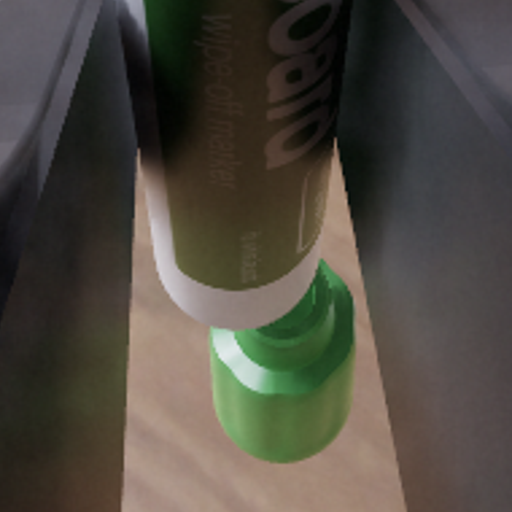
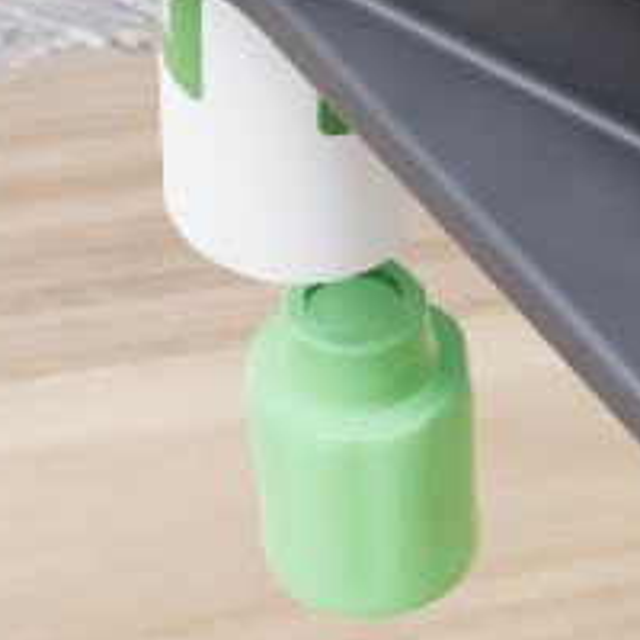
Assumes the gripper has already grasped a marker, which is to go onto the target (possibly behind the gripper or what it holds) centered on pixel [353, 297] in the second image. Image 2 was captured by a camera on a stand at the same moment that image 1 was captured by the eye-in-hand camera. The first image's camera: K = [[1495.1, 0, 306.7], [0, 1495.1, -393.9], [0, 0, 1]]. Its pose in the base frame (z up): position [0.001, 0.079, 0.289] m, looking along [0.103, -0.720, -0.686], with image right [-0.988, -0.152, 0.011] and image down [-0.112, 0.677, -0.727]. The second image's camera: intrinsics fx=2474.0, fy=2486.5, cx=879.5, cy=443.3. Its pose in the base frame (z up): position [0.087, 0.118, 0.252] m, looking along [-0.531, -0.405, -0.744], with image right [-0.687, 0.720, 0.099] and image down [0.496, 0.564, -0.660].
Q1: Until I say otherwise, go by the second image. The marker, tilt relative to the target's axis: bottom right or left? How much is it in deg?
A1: Left, 5.0 deg
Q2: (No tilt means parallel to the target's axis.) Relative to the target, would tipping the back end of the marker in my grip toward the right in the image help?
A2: No
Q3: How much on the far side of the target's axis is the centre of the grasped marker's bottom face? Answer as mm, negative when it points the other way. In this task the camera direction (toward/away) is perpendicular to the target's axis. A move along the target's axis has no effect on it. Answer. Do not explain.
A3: -3
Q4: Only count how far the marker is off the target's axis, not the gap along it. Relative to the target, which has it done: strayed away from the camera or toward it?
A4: toward
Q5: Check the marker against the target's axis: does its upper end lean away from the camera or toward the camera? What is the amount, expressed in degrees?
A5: Toward, 3.7 deg
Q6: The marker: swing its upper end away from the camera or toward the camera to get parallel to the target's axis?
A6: Away
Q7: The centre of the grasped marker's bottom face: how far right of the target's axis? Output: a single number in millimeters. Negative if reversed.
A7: -3
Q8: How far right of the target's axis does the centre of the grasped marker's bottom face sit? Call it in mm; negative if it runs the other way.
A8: -3
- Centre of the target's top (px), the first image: [283, 295]
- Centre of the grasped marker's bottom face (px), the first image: [238, 243]
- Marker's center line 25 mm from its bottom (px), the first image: [236, 153]
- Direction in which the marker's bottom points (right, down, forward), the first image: [-0.03, 0.65, 0.76]
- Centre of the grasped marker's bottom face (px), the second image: [296, 194]
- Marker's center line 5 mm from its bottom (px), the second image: [297, 141]
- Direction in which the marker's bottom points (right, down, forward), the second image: [-0.20, 0.62, 0.76]
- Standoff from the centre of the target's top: 14 mm
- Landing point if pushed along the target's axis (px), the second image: [311, 335]
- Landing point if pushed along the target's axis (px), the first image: [240, 297]
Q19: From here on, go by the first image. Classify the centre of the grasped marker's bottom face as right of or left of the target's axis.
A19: Left
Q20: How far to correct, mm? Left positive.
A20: -5 mm
